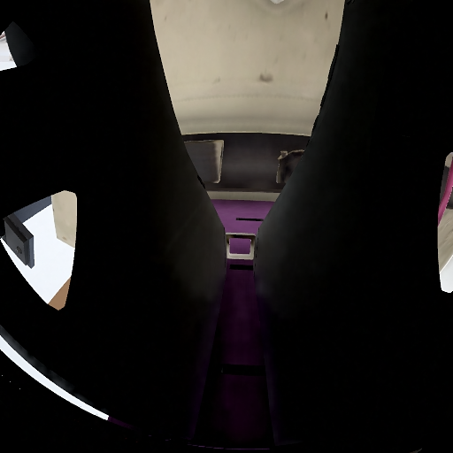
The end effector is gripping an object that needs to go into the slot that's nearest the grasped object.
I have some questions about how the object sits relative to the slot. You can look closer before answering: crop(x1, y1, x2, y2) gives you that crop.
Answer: crop(180, 200, 280, 300)
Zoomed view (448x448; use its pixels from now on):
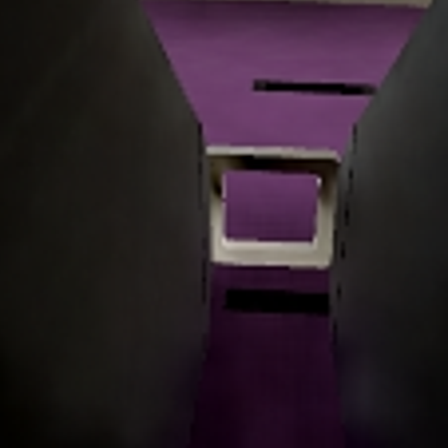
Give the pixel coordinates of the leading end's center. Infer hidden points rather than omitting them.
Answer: (268, 260)
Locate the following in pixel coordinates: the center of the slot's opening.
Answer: (313, 303)
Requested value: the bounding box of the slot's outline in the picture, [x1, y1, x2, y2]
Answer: [241, 291, 385, 315]
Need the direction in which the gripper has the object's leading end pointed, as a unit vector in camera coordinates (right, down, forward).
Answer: [0.00, 0.89, 0.46]
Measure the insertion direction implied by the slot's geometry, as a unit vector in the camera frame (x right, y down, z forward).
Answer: [0.01, 0.88, 0.48]
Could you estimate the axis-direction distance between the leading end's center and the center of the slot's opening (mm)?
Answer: 3 mm
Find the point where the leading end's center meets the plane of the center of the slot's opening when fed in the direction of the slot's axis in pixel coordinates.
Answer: (267, 283)
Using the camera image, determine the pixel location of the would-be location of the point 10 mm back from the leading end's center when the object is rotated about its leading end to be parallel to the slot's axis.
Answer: (271, 182)
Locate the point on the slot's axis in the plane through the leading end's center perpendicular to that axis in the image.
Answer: (315, 280)
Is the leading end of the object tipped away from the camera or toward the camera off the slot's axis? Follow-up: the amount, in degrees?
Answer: toward, 2°
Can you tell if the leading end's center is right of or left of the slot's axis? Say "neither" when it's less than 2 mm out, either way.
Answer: left
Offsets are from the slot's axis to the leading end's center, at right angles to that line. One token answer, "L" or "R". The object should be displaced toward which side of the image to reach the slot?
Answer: R
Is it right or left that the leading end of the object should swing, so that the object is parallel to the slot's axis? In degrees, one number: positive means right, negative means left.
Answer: 0
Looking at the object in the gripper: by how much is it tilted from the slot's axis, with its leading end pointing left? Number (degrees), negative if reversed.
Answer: 0
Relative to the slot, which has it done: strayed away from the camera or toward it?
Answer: away
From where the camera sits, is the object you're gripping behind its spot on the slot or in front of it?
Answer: Behind
